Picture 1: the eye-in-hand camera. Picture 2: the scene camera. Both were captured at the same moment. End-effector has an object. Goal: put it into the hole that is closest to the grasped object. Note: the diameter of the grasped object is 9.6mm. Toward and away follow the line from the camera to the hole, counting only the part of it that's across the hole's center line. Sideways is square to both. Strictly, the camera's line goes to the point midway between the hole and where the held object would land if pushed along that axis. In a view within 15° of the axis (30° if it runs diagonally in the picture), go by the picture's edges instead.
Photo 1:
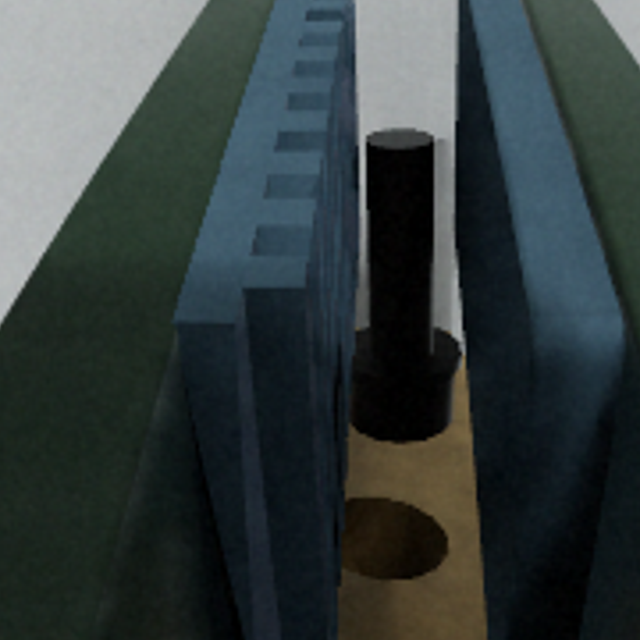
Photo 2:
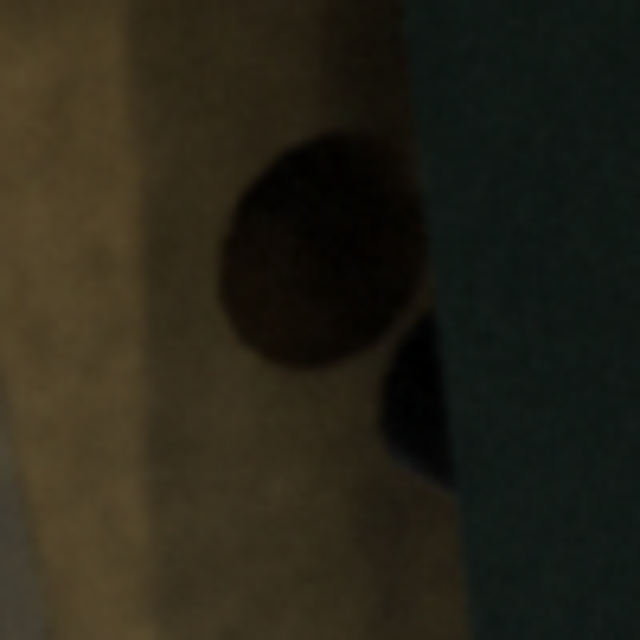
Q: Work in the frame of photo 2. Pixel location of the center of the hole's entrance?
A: x=327, y=251
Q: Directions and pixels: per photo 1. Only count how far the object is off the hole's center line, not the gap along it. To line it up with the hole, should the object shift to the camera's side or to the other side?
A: the camera's side
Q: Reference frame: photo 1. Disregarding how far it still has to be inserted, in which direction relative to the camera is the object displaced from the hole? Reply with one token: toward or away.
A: away
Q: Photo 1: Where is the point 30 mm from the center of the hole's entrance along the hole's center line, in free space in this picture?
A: x=444, y=198
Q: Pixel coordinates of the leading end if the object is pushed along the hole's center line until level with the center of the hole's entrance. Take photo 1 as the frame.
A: x=381, y=518
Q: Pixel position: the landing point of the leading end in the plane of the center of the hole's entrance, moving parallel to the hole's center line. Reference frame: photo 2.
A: x=326, y=304
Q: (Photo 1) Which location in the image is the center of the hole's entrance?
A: x=381, y=536
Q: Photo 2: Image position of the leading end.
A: x=452, y=386
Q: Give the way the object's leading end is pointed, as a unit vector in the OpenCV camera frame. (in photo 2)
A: [-0.64, -0.23, 0.73]
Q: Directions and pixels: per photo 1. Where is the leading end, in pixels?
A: x=400, y=415
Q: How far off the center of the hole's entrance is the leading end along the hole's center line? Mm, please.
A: 10.4 mm
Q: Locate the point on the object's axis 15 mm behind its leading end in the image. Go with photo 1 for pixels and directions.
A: x=400, y=241
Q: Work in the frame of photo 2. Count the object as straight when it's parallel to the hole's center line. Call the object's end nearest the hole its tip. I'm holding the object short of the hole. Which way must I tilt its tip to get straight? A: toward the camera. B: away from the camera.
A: B
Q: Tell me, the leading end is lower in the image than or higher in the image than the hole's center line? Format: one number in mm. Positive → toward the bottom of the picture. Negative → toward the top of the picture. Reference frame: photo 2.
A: 2.0
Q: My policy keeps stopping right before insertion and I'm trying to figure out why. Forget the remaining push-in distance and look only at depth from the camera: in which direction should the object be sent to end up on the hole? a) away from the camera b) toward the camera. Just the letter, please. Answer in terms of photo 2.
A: b
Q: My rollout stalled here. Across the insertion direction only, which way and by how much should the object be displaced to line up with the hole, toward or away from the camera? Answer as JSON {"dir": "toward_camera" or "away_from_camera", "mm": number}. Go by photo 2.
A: {"dir": "toward_camera", "mm": 1.6}
